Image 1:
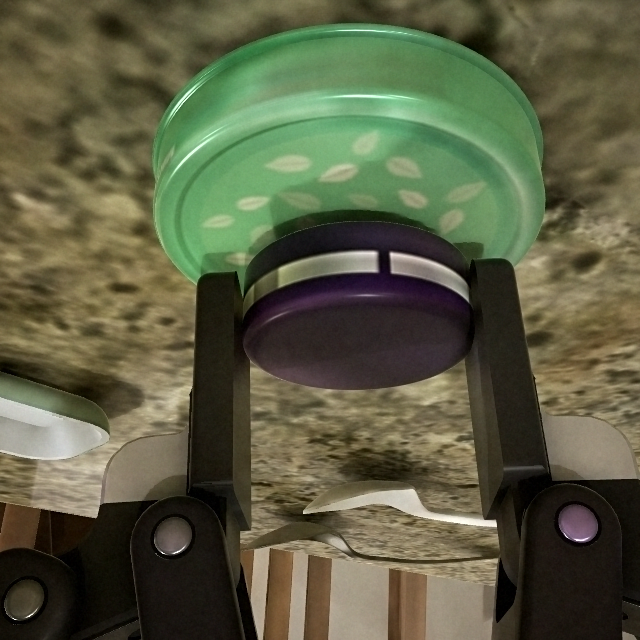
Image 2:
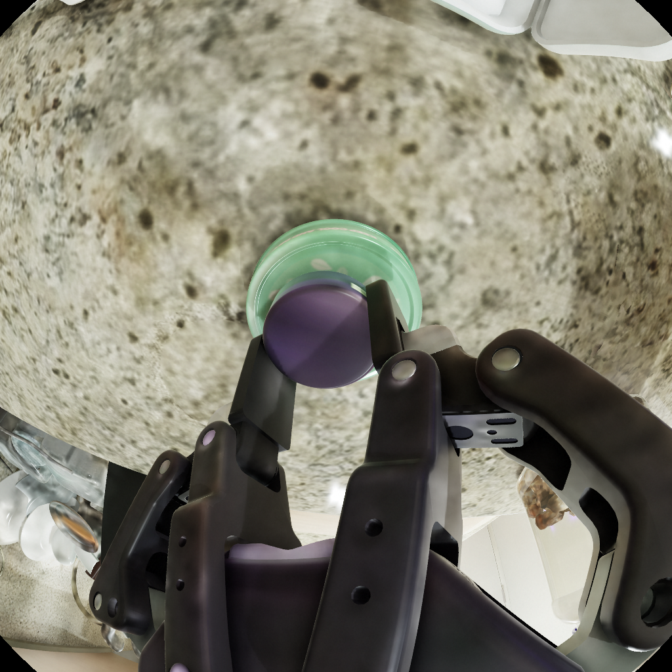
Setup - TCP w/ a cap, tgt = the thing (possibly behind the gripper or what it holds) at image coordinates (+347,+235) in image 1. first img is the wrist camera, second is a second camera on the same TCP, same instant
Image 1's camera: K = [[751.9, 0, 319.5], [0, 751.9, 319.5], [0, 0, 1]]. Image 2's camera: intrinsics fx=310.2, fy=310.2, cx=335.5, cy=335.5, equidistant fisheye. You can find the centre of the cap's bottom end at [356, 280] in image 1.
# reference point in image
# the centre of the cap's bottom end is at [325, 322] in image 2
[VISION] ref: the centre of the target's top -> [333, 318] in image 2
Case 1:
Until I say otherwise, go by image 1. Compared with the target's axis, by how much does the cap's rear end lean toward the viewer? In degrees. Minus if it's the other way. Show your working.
Leading end at [356, 280]
10 mm back along its center line: [358, 332]
If it were straight, that would be at [357, 330]
The difference has a component of 1.5 px away from the viewer
At about 2.74 px/mm, that's 1.5 / 2.74 = 0.5 mm
Its rear end leans asin(0.5 / 10) = 3° that way, so its leading end points toward the viewer
Answer: -3

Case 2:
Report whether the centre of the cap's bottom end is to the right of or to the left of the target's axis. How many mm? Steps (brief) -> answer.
Leading end at [356, 280], target at [347, 235]
Gap along the axis ≈ 7.3 mm
Pushed straight on, it lands at [355, 246]
Its miss has a component of 7.0 px to the right
Scale that way ≈ 5.59 px/mm
Offset = 7.0 / 5.59 = 1.3 mm
Answer: 1.3 mm right

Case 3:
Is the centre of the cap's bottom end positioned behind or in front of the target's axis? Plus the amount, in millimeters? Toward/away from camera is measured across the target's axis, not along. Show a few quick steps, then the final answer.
Image 1: leading end at [356, 280], target at [347, 235]
Image 2: leading end at [325, 322], target at [333, 318]
Let g be the gap along the axis, d the offset away from image 1's camera, and s the offset to the right in image 1
s ≈ 1.3 mm
In image 1 it looks 8.1 mm out along the axis: 0.82 g + 0.58 d = 8.1
In image 2 it looks 1.6 mm out along the axis: 0.52 g - 0.74 d + 0.43 s = 1.6
Solving: g = 7.3 mm, d = 3.7 mm
Answer: 3.7 mm behind
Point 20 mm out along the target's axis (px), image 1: [350, 335]
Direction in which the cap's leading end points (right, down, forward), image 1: [-0.01, -0.90, 0.43]
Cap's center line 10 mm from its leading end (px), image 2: [323, 338]
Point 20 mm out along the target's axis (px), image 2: [333, 350]
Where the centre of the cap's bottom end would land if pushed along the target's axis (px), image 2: [325, 312]
